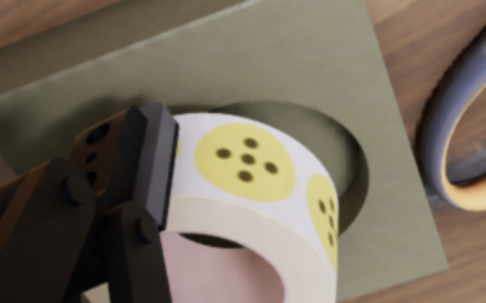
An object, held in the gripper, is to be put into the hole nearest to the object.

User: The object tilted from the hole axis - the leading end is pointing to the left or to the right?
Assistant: Right
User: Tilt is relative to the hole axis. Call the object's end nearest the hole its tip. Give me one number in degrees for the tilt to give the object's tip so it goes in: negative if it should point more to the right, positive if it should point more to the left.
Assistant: +11°
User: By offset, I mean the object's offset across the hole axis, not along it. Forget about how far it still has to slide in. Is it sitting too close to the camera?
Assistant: Yes
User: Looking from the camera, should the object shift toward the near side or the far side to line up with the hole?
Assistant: Far side
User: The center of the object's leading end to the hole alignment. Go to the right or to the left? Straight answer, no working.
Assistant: Right
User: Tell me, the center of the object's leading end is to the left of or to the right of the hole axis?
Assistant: Left
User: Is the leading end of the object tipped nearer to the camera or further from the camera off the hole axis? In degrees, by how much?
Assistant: Nearer, 3°
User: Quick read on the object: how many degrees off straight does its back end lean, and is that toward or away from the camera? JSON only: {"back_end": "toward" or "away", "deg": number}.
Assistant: {"back_end": "away", "deg": 3}
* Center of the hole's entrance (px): [256, 192]
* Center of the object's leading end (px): [219, 201]
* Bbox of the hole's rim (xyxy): [141, 100, 369, 268]
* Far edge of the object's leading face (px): [229, 274]
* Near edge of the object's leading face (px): [207, 111]
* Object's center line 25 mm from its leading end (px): [204, 278]
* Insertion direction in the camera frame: [-0.08, -0.58, 0.81]
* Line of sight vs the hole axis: 44°
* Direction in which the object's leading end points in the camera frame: [0.12, -0.62, 0.77]
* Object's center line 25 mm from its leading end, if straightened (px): [224, 275]
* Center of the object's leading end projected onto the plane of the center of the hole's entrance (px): [217, 169]
